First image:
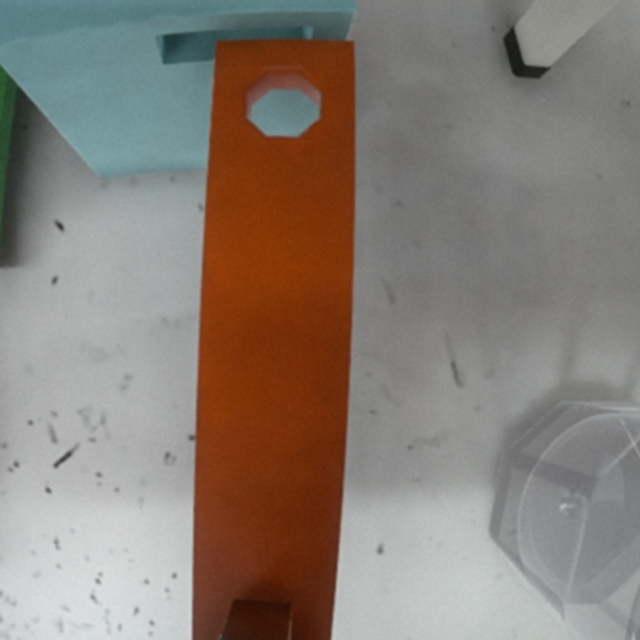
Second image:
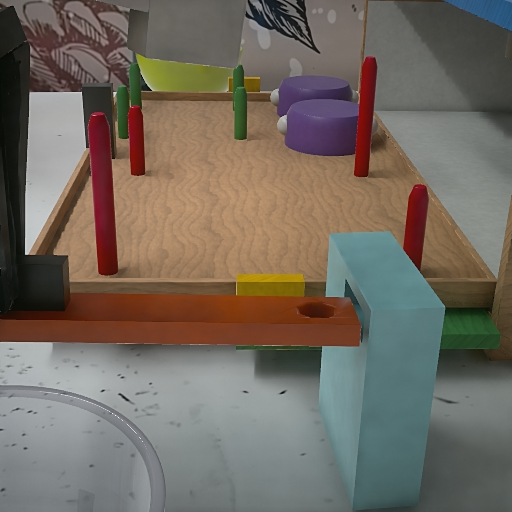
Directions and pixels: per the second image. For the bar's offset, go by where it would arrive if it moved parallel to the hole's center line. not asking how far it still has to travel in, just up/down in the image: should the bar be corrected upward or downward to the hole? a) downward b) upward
b
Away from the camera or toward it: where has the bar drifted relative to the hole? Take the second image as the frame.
Toward it
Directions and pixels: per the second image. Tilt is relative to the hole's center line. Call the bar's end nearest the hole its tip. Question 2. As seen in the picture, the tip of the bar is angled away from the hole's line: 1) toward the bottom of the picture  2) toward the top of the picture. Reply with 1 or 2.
1
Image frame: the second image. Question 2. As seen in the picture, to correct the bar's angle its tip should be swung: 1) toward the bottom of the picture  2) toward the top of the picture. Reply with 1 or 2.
2
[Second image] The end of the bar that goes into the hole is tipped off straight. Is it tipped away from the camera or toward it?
toward
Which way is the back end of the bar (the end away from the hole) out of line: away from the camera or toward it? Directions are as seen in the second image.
Away from the camera
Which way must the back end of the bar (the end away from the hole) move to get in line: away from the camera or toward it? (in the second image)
Toward it
